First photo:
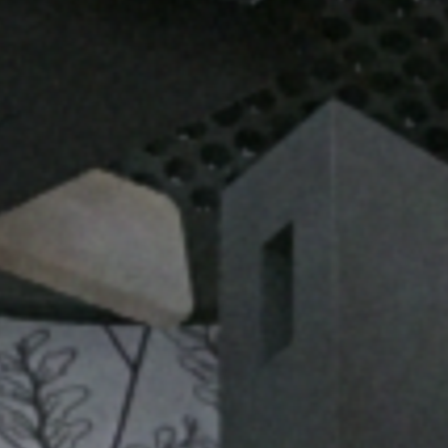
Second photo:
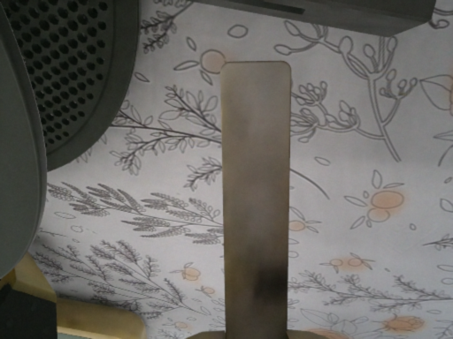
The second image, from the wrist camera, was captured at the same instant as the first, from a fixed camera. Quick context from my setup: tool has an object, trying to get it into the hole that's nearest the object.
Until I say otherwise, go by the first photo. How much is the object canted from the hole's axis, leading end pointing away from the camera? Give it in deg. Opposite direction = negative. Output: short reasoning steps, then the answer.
If it were straight, the object would be seen about 63° from end-on
It's seen about 55° from end-on
Its rear end leans 63 - 55 = 8° towards the camera, so its leading end points away from the camera
So: +8

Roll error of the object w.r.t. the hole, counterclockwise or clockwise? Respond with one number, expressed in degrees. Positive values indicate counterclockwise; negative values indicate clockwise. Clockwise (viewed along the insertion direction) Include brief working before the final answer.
Across its leading end, its midline runs from (169, 207) to (187, 328)
Matched to the hole, that would run from (168, 209) to (188, 326)
So it's rolled about 2° clockwise
So: -2

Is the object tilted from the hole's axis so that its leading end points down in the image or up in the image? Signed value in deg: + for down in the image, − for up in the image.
-7

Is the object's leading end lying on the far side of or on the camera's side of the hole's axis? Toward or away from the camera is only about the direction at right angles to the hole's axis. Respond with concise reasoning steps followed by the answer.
The first photo: leading end at (178, 267), hole at (277, 292)
The second photo: leading end at (255, 61), hole at (261, 4)
Let g be the gap along the axis, d the offset away from the first photo's camera, and s the offset downward in the first photo
s ≈ 2.6 mm
In the first photo it looks 9.2 mm out along the axis: 0.89 g + 0.46 d = 9.2
In the second photo it looks 0.9 mm across the axis (right is positive): -0.77 d + 0.63 s = 0.9
Solving: g = 9.8 mm, d = 1.0 mm
So: Far side
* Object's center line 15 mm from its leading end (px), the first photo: (54, 220)
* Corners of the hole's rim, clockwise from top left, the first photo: (261, 245), (294, 217), (294, 340), (261, 368)
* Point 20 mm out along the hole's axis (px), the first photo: (111, 197)
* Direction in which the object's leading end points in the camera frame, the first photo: [0.78, 0.31, 0.54]
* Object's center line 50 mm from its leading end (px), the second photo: (255, 295)
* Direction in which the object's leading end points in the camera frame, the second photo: [-0.02, -0.98, -0.20]
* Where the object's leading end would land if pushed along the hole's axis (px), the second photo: (265, 8)
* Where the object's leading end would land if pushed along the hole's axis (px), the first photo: (259, 314)

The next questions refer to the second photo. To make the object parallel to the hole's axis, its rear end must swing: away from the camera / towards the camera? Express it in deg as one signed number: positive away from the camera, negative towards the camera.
0

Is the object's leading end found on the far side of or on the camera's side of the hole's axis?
Far side

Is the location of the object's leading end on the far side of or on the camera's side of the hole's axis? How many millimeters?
Far side, 2.7 mm
